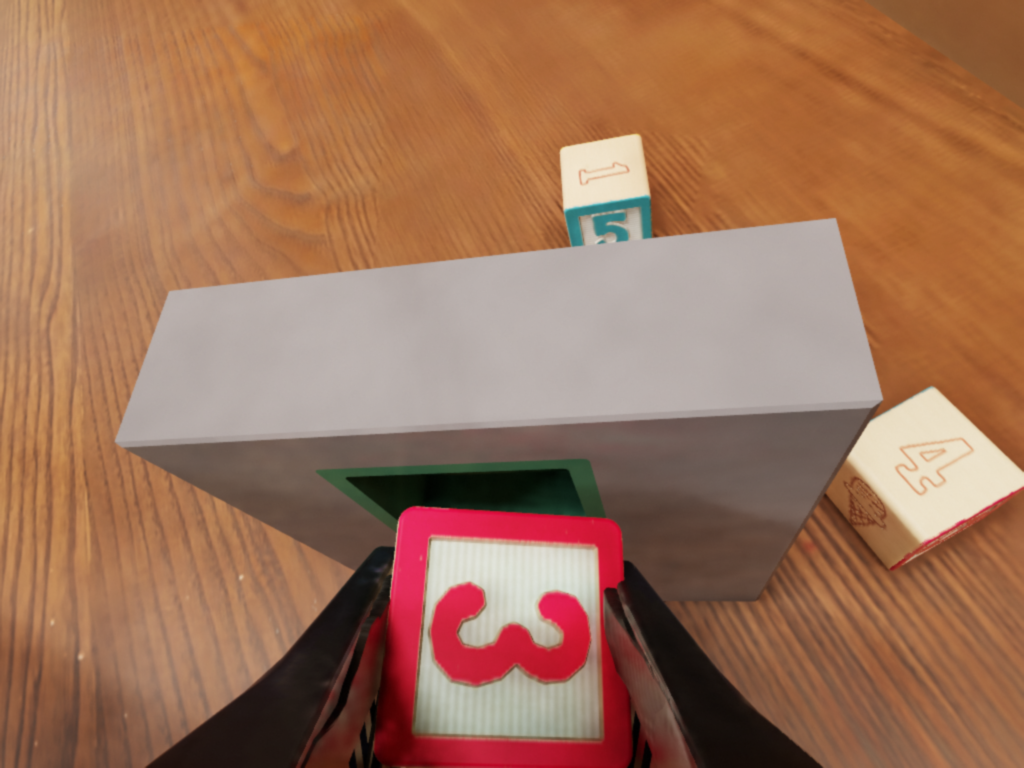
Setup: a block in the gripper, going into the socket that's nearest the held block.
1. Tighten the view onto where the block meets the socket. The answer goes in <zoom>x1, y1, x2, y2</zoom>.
<zoom>180, 238, 710, 768</zoom>
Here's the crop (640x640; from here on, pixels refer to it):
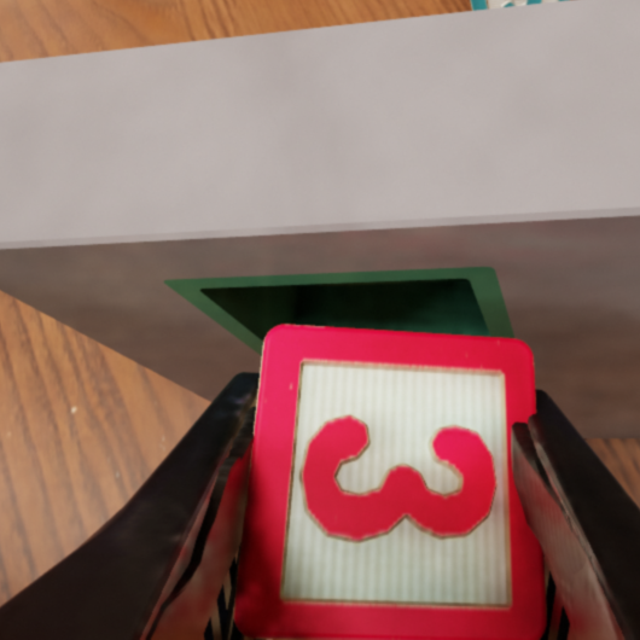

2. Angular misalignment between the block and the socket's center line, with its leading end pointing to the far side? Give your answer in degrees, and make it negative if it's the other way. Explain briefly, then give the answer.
If it were straight, the block would be seen about 75° from end-on
It's seen about 76° from end-on
Its back end leans 76 - 75 = 1° to the far side, so its leading end points to the near side
Answer: -1

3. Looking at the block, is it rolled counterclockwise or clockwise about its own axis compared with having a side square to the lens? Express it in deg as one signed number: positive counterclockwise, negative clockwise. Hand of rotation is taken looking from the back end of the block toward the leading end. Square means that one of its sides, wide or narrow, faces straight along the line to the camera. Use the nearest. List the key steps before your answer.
Across its leading end, its midline runs from (270, 356) to (501, 370)
Square to the camera, that would run from (271, 359) to (503, 367)
So it's rolled about 6° clockwise
Answer: -6

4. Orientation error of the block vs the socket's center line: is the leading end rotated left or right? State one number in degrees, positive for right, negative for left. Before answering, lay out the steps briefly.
Leading end at (387, 363)
20 mm back along its center line: (381, 537)
If it were straight, that would be at (378, 537)
The difference has a component of 2.4 px right
At about 8.71 px/mm, that's 2.4 / 8.71 = 0.3 mm
Its back end leans asin(0.3 / 20) = 1° that way, so its leading end points left
Answer: -1

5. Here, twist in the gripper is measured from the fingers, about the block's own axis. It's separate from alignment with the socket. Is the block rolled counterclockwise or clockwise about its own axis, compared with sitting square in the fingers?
clockwise

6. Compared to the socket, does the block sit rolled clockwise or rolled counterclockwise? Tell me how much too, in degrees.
clockwise, 19°

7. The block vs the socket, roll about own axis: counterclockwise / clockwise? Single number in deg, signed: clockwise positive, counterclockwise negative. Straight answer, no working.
+19

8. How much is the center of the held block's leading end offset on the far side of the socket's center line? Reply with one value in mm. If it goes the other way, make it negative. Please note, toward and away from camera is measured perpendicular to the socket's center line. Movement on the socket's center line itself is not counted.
-11.4

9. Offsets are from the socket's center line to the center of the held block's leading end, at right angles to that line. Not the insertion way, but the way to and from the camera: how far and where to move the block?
11.4 mm farther from the camera

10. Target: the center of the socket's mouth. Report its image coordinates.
(364, 328)

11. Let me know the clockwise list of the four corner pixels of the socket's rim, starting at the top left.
(197, 288), (468, 278), (499, 359), (290, 363)

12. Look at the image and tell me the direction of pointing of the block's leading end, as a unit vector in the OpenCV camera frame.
[0.03, -0.88, 0.47]

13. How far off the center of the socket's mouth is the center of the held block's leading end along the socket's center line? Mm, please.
8.0 mm

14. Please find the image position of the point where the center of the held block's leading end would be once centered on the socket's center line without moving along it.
(360, 383)

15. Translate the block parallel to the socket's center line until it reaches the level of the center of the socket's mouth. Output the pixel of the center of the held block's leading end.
(390, 303)
